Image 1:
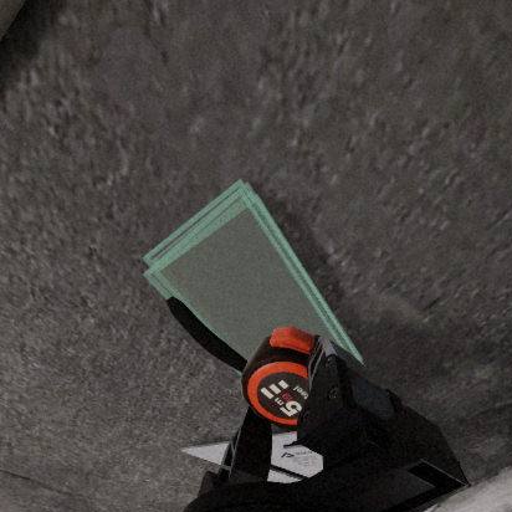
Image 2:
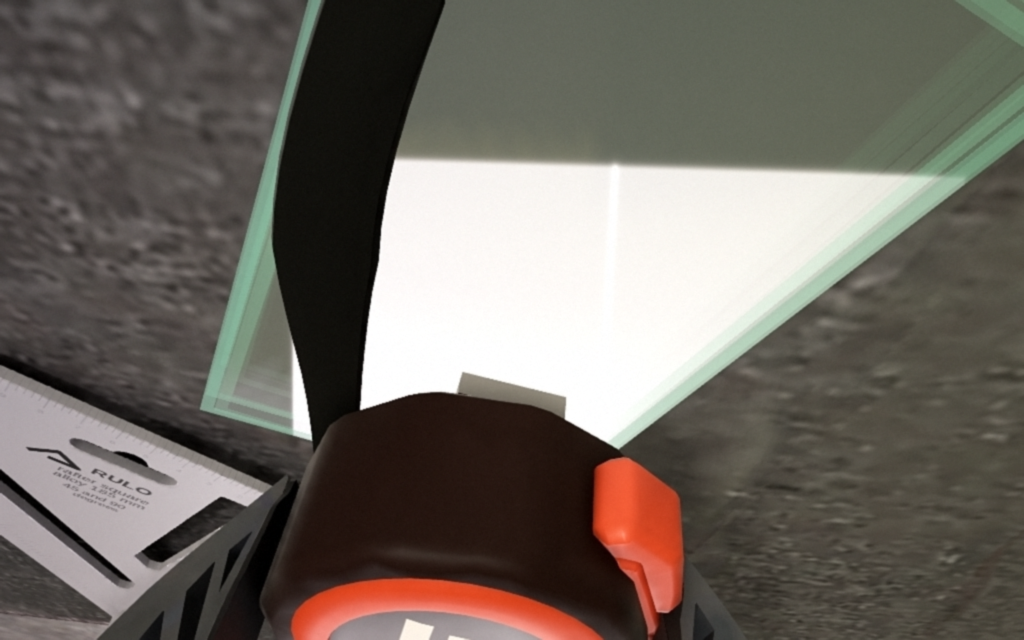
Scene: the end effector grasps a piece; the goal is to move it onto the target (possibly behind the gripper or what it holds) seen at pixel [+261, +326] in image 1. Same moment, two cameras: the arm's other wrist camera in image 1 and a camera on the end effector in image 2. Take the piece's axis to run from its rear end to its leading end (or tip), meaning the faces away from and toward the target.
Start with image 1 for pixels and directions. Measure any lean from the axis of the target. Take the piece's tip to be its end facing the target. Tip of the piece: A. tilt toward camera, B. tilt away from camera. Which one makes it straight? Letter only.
A
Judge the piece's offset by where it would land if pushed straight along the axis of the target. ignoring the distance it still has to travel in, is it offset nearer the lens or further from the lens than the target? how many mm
further from the lens, 13.6 mm
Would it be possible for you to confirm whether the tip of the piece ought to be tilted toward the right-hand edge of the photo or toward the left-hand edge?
It ought to be tilted toward the left-hand edge.
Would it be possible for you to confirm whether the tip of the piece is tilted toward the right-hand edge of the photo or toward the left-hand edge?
It is tilted toward the right-hand edge.
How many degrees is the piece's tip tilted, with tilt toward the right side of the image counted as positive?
7°
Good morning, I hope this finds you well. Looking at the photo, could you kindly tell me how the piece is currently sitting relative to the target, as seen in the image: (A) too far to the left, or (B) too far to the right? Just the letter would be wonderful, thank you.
A
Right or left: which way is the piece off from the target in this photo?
It's off to the left.
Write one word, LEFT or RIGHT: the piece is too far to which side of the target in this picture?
LEFT
